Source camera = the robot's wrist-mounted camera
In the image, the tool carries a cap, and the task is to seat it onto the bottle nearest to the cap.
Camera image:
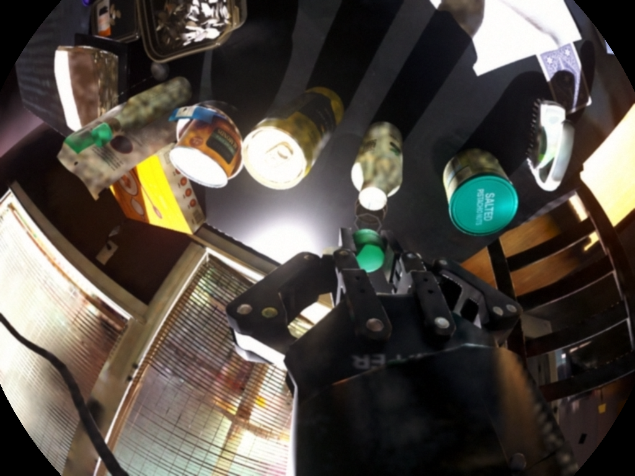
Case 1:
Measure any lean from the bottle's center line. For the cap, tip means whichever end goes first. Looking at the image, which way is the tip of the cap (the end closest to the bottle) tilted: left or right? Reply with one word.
left

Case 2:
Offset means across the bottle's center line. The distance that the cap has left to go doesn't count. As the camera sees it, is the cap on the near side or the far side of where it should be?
the far side

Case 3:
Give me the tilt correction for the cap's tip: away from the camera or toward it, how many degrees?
Toward the camera, 17.7°

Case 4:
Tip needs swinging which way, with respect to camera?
Toward the camera.
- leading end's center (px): (364, 244)
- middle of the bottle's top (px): (367, 224)
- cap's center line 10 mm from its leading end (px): (366, 251)
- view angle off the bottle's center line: 43.1°
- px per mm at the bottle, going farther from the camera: 1.0
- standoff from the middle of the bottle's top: 10 mm
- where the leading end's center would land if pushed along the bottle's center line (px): (366, 234)
